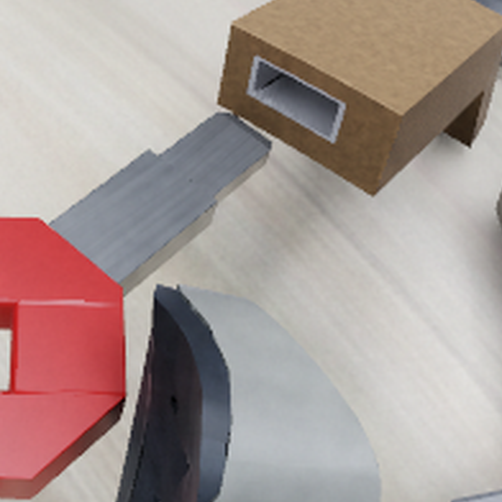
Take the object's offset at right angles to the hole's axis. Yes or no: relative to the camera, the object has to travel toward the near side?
Yes
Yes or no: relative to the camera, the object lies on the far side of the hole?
Yes
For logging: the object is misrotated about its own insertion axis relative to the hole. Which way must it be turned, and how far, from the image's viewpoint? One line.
counterclockwise 7 degrees
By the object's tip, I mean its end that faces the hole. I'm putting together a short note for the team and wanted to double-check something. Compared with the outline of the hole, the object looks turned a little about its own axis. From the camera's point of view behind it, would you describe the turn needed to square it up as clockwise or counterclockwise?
Counterclockwise
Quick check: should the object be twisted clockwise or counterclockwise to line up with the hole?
counterclockwise
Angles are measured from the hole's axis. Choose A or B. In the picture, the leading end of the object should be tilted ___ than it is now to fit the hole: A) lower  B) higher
A
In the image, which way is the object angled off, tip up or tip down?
Tip up
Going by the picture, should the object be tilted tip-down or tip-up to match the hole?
tip-down
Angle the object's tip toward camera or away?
away
